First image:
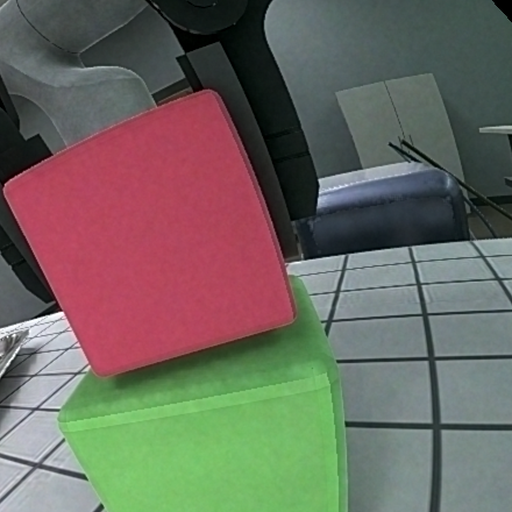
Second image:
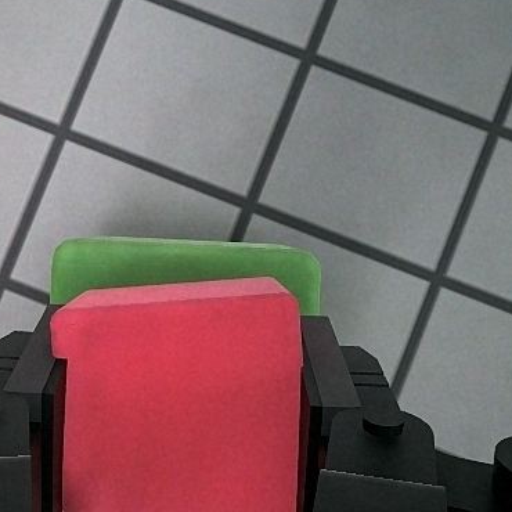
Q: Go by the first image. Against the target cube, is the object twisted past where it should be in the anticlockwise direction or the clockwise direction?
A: anticlockwise
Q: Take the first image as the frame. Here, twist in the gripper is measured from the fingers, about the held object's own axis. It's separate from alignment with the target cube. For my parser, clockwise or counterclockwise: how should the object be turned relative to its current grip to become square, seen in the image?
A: clockwise
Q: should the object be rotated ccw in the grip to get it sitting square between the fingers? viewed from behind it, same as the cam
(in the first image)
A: no
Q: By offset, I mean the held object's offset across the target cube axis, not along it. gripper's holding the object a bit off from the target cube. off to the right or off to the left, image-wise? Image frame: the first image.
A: to the right
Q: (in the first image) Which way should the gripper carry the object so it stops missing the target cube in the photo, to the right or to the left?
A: It should carry it to the left.
